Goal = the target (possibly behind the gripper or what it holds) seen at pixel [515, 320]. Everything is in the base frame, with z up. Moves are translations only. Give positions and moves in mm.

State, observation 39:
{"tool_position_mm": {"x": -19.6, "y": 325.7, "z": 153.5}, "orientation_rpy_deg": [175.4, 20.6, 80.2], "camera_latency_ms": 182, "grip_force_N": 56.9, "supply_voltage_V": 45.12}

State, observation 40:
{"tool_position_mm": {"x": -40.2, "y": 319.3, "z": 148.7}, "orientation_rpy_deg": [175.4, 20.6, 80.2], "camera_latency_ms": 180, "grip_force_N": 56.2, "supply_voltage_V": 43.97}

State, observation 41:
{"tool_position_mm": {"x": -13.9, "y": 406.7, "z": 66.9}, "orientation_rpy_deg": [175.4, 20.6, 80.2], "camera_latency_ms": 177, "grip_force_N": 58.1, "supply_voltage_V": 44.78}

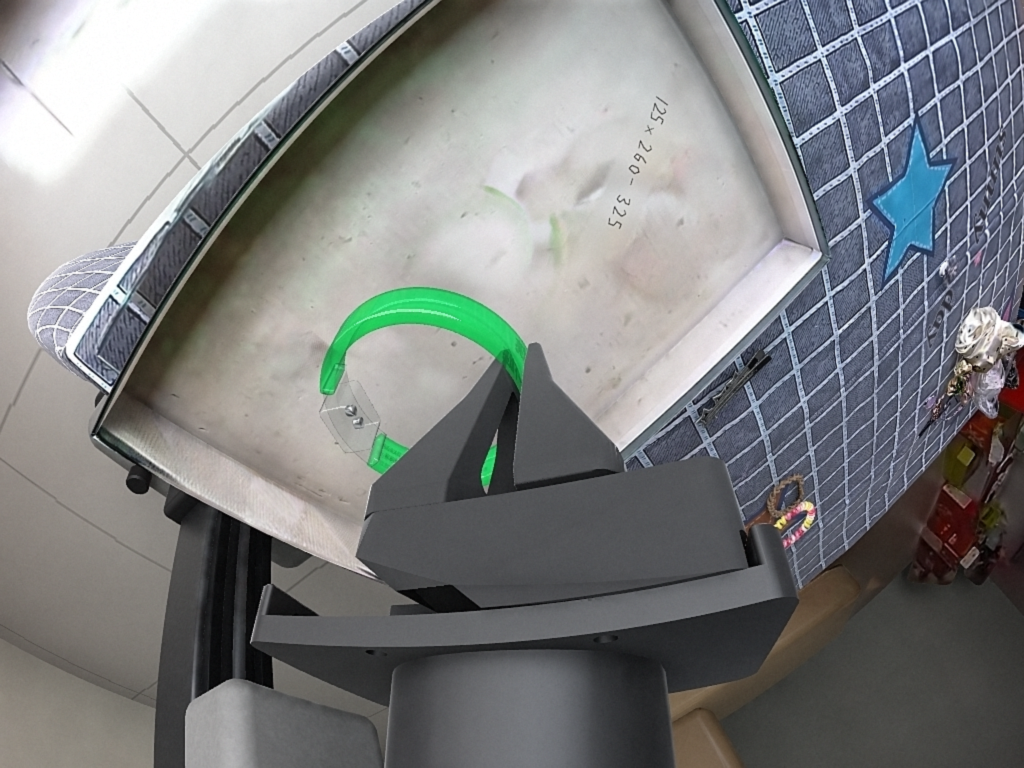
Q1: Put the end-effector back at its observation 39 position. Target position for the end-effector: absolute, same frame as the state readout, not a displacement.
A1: {"x": -19.6, "y": 325.7, "z": 153.5}
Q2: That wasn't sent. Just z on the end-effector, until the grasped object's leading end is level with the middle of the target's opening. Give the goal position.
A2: {"x": -13.9, "y": 406.7, "z": 49.4}
